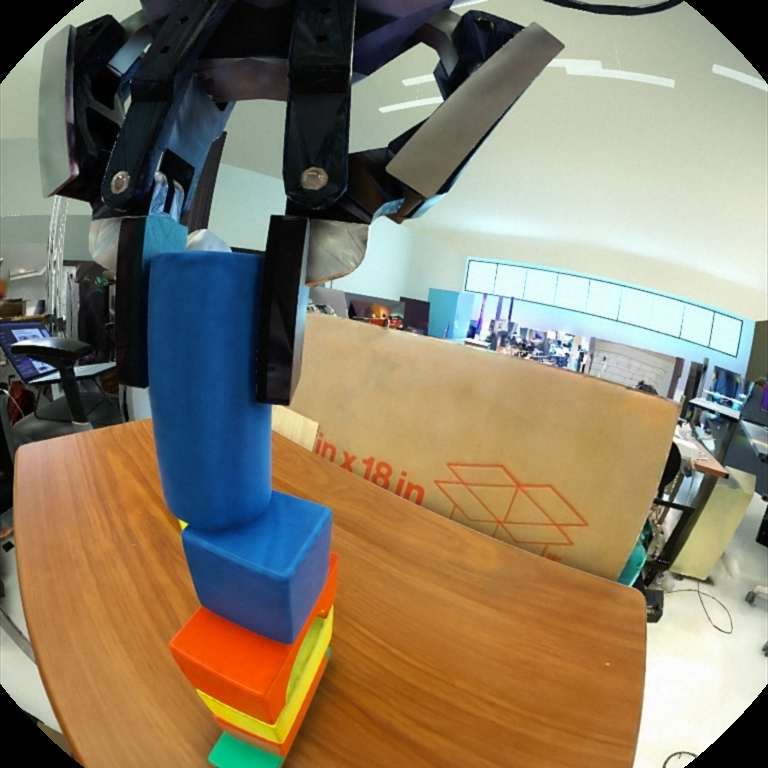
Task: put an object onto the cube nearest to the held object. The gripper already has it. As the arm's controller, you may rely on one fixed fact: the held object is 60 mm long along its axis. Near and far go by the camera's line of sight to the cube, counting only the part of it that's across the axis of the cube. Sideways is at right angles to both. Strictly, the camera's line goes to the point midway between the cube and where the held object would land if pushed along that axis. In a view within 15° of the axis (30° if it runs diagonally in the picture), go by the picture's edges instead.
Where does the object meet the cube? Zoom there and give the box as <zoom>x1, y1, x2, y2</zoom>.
<zoom>0, 220, 440, 660</zoom>
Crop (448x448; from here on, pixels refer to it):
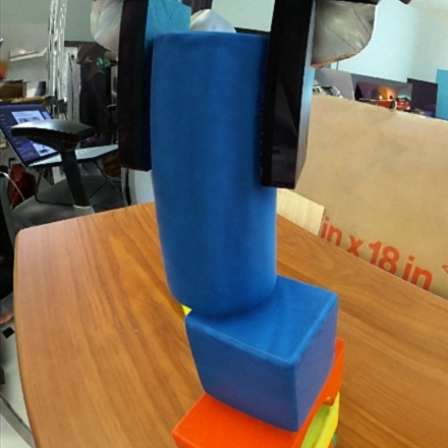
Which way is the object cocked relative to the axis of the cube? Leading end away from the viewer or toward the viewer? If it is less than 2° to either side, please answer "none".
none
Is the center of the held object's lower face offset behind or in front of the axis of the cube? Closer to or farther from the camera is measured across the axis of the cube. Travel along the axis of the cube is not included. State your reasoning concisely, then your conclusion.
Leading end at x=221, y=278, cube at x=263, y=305
Gap along the axis ≈ 0.7 mm
Pushed straight on, it lands at x=222, y=280
Its miss has a component of 26.2 px away from the viewer
Scale that way ≈ 2.35 px/mm
Offset = 26.2 / 2.35 = 11.1 mm
Answer: Behind
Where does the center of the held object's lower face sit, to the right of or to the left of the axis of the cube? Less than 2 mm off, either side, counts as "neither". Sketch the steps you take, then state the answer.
Leading end at x=221, y=278, cube at x=263, y=305
Gap along the axis ≈ 0.7 mm
Pushed straight on, it lands at x=222, y=280
Its miss has a component of 38.9 px to the left
Scale that way ≈ 3.82 px/mm
Offset = 38.9 / 3.82 = 10.2 mm
Answer: Left
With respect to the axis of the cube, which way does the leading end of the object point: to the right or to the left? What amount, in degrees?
0°
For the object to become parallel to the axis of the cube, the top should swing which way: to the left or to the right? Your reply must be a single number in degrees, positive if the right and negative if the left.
0
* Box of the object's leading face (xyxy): [167, 249, 276, 316]
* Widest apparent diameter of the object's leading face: 109 px
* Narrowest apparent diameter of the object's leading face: 66 px
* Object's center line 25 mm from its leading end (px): x=215, y=191
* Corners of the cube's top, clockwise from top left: x=179, y=315, x=245, y=261, x=340, y=290, x=292, y=366
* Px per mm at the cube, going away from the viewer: 2.6
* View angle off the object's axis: 54°
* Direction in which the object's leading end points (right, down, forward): [-0.14, 0.95, 0.28]
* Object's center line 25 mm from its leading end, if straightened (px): x=215, y=190
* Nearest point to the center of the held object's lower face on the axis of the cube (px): x=263, y=302
